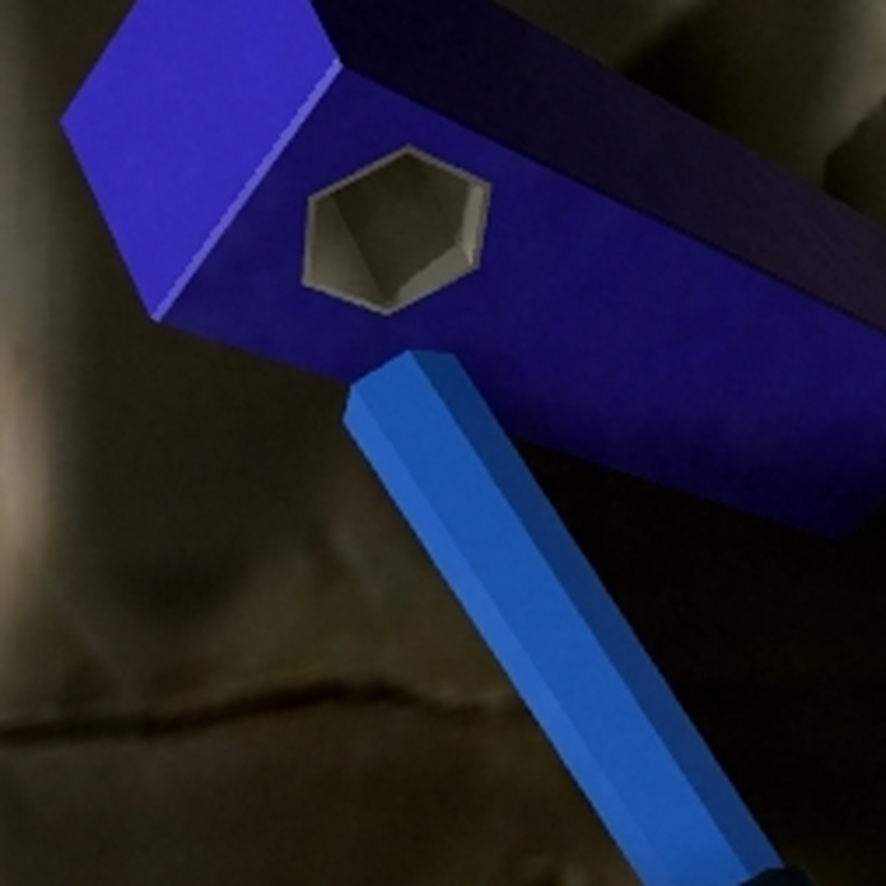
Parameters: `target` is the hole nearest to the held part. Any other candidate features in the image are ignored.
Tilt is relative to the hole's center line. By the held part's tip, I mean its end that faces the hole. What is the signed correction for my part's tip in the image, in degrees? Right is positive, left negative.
6°
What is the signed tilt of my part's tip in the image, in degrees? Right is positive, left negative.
-6°
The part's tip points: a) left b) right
a
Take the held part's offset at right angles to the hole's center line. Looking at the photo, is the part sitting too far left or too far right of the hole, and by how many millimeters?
Too far left, 4.9 mm
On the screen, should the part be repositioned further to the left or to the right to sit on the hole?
It should be repositioned further to the right.
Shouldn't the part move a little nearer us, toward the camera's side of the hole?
No
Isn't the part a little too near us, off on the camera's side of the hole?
Yes
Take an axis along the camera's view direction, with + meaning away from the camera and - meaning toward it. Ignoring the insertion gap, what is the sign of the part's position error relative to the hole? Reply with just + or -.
-
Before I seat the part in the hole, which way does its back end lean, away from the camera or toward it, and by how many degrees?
Away from the camera, by 15 degrees.
